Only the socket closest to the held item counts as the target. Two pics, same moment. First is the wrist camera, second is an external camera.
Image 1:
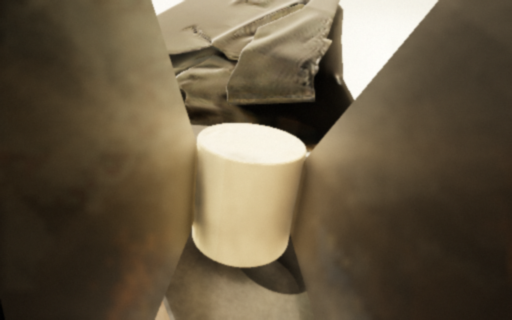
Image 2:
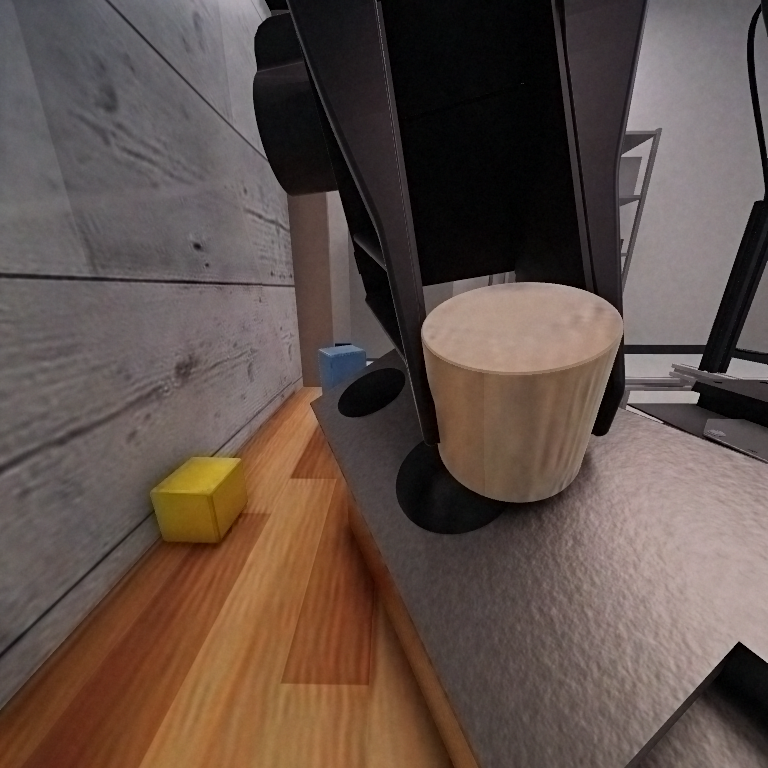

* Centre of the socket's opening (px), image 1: (275, 254)
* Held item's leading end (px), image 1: (240, 234)
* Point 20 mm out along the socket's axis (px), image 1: (300, 204)
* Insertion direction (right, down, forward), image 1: [-0.33, 0.84, 0.43]
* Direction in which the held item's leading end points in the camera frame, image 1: [-0.12, 0.91, 0.40]
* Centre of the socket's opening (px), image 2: (452, 473)
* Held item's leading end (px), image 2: (504, 442)
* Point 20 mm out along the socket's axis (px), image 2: (423, 411)
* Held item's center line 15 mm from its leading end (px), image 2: (506, 389)
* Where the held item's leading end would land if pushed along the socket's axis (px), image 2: (508, 458)
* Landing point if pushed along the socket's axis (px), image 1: (235, 247)
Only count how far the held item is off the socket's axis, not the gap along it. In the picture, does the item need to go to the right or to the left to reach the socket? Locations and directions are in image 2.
It needs to go to the left.
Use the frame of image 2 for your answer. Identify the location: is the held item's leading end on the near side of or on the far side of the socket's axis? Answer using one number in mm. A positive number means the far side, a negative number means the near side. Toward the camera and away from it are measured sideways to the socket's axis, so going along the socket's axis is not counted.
-0.6
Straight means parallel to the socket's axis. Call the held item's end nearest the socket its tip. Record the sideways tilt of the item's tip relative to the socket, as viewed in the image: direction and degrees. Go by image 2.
Left, 12°
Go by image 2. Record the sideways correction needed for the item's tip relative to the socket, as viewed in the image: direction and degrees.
Right, 12°
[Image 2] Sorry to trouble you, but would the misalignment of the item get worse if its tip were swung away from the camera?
Yes
